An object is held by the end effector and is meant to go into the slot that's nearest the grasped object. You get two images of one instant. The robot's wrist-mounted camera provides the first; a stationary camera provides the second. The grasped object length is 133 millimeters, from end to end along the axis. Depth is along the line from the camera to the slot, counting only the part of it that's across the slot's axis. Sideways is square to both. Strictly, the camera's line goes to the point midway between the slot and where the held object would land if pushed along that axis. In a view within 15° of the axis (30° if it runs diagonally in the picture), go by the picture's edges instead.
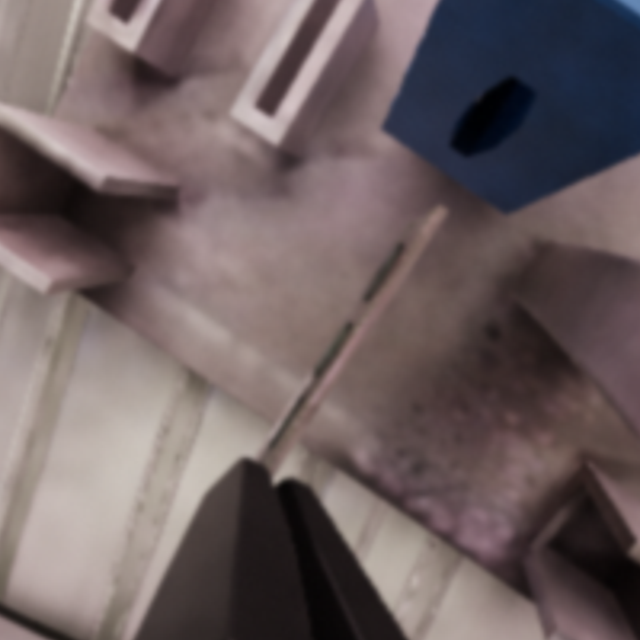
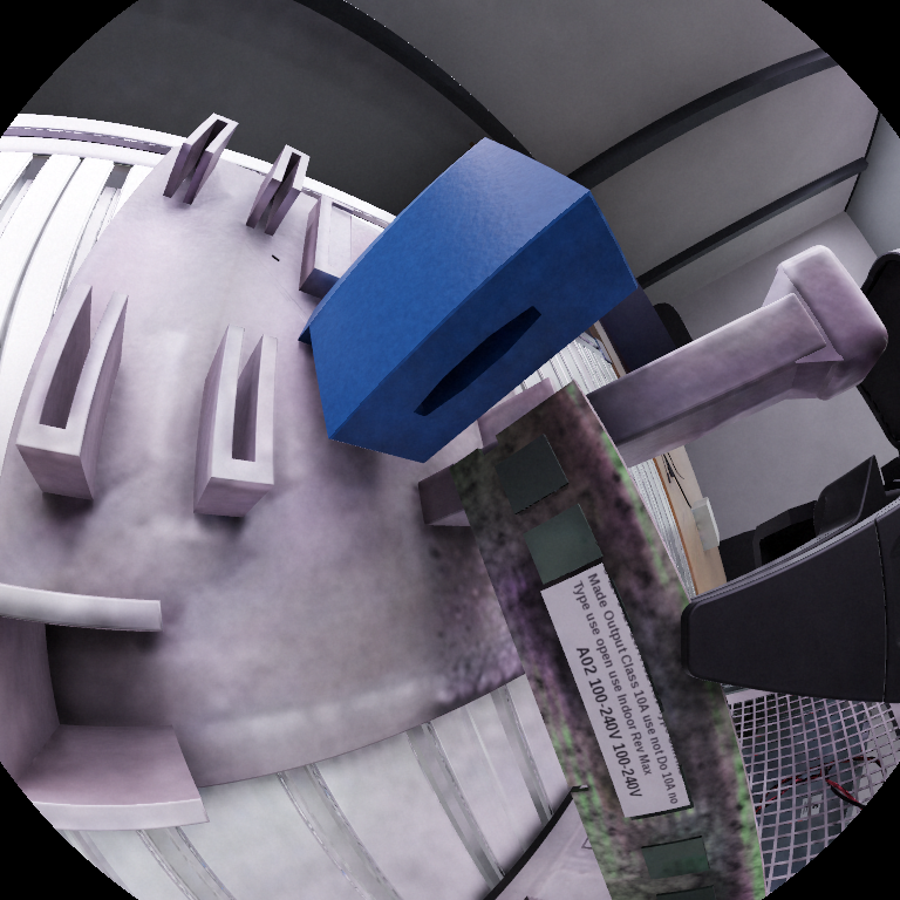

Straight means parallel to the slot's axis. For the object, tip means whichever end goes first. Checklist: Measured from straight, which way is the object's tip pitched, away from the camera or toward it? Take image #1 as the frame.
The tip is pitched 3.1° toward the camera.
